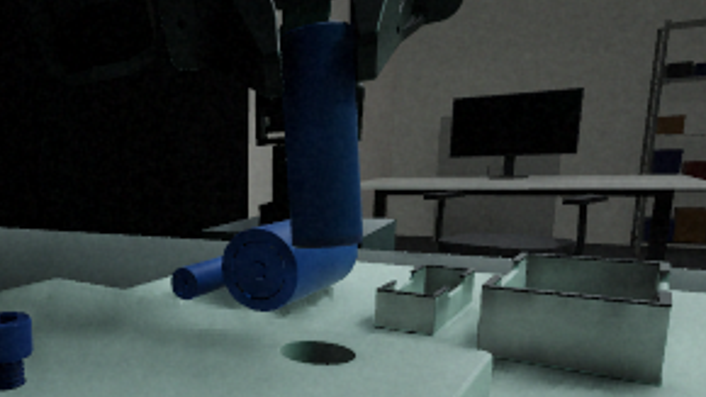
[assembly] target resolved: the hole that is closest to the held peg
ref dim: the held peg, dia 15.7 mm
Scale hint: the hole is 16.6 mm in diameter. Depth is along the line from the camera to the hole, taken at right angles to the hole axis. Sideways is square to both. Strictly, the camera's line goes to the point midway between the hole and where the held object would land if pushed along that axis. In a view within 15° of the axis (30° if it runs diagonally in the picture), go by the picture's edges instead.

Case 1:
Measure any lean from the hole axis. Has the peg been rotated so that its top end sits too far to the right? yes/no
no

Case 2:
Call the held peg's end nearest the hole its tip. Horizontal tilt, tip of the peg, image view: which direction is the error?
Right

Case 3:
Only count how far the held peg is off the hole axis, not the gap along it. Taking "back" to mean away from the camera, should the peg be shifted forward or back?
forward

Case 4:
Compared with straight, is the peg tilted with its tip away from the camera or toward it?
It's tilted with its tip toward the camera.

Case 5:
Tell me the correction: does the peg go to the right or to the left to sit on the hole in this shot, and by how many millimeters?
To the left, 1.6 millimeters
